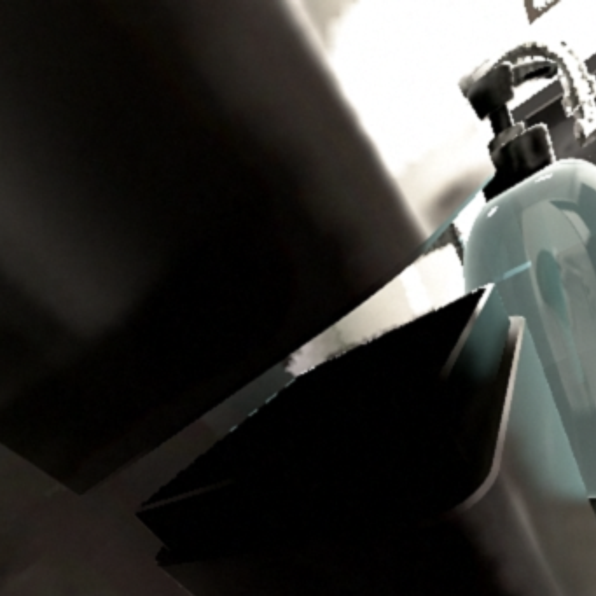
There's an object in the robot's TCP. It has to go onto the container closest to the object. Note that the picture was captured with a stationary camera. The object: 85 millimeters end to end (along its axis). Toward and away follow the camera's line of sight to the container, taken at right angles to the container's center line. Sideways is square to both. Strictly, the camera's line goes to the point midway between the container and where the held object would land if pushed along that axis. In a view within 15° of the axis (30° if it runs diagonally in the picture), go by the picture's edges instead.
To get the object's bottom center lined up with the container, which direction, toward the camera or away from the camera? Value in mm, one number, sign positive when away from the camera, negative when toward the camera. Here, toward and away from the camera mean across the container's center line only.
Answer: 3.6
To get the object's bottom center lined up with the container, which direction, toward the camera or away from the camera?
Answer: Away
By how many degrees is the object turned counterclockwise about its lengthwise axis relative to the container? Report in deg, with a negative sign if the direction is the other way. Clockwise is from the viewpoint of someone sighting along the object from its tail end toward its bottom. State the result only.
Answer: 0
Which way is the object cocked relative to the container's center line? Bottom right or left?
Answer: Right
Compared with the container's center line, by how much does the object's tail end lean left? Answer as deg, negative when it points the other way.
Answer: 7
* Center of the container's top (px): [331, 384]
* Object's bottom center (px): [306, 322]
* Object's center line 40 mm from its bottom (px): [86, 48]
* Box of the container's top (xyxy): [122, 279, 496, 517]
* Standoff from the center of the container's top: 11.9 mm
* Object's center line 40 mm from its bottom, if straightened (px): [121, 30]
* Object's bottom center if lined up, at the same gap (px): [294, 328]
